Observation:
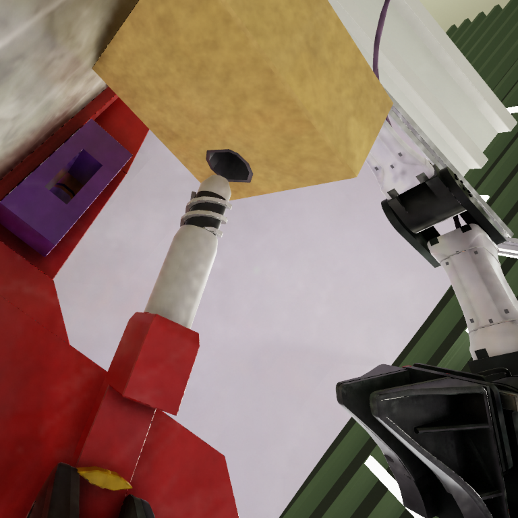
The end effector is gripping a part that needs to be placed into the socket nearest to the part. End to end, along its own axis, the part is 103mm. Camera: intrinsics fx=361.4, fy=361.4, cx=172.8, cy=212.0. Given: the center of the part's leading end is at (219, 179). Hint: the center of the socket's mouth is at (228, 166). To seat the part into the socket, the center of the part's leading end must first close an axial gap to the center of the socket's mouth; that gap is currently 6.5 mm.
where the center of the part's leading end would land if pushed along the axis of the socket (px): (228, 166)

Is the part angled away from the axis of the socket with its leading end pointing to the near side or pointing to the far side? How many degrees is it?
near side, 1 degree

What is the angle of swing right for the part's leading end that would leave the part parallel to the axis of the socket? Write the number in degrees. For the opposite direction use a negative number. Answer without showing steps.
13

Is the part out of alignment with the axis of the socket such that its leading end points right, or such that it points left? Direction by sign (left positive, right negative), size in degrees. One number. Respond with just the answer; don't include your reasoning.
13
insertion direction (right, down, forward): [0.55, -0.74, 0.39]
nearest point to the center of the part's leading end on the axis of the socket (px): (219, 179)
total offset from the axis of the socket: 0 mm
